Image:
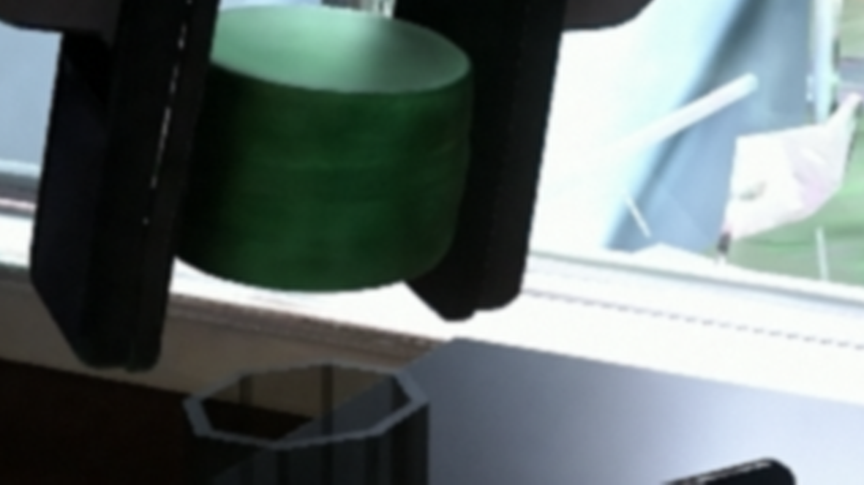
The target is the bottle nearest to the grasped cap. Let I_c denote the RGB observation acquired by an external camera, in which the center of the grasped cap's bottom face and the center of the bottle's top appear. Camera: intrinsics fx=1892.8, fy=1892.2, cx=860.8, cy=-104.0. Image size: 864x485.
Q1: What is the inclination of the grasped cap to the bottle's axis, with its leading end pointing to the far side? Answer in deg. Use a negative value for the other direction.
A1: 8

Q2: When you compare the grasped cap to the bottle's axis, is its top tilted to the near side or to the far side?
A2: Near side

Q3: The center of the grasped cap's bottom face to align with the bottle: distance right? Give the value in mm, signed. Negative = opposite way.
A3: 0.5

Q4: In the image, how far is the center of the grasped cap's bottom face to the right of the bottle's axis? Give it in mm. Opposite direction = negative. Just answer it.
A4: -0.5

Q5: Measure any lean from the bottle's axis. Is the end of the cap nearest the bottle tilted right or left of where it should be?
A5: left

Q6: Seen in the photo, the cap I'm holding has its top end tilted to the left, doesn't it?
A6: No
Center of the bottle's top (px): (306, 400)
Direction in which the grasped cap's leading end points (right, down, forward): [-0.18, 0.96, 0.20]

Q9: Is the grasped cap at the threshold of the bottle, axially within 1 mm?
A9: No
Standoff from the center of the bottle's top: 15.0 mm
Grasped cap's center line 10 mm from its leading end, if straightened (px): (302, 123)
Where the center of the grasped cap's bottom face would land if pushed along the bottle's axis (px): (301, 401)
